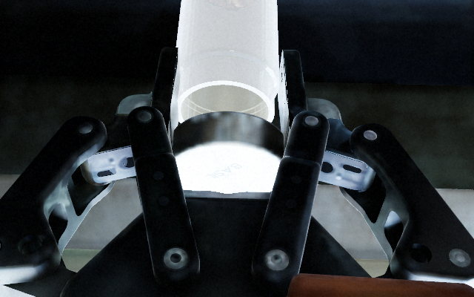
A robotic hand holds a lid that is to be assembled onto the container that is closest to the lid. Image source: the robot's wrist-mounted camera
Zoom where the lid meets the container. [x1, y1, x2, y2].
[90, 40, 310, 260]
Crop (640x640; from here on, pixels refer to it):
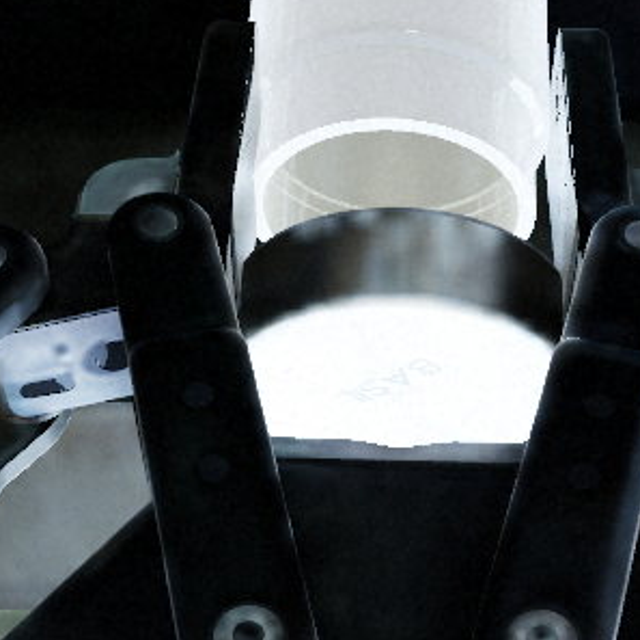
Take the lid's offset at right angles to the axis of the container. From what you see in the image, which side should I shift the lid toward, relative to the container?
The left
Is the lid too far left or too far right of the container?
right
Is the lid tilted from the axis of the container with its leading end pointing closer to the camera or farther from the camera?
Closer
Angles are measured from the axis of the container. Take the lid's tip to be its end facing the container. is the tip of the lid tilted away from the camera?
no
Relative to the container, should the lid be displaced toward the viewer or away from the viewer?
Toward the viewer
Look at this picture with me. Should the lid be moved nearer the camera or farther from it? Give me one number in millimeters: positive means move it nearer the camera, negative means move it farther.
+4.6 mm
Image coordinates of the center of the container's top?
[390, 213]
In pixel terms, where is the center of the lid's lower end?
[400, 302]
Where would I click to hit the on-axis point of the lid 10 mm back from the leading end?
[398, 369]
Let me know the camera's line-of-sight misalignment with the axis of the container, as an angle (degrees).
53°
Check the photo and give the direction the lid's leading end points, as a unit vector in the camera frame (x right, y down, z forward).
[0.02, -0.86, 0.52]
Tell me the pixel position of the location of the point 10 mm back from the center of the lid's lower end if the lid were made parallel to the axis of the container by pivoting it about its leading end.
[397, 367]
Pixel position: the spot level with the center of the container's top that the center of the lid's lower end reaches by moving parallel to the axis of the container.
[403, 234]
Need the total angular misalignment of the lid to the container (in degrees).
2°
